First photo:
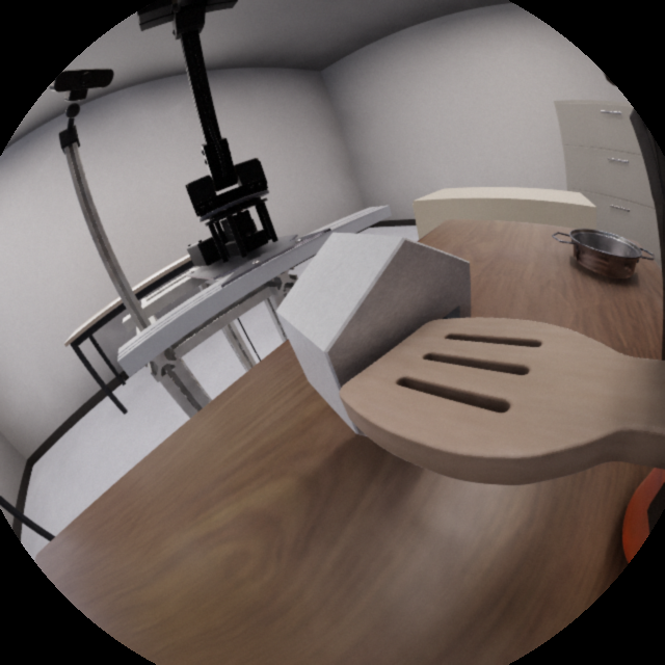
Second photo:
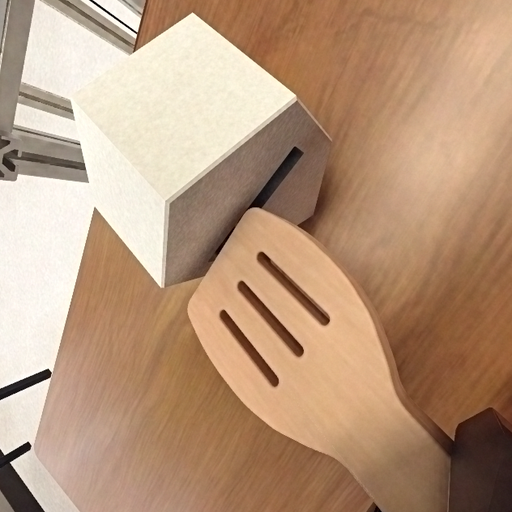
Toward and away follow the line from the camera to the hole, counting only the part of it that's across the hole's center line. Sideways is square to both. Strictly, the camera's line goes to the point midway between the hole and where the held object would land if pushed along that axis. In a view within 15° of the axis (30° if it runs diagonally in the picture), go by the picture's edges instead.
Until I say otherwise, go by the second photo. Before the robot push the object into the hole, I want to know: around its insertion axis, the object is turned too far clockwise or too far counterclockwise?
Too far clockwise
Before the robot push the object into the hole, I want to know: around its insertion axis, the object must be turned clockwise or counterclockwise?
Counterclockwise
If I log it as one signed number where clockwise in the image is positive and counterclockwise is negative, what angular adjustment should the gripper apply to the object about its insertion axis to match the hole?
-4°
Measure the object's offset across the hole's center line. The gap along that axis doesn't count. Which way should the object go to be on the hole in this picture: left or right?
right
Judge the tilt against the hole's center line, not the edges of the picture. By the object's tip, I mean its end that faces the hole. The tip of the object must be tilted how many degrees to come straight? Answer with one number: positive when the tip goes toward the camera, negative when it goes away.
+16°
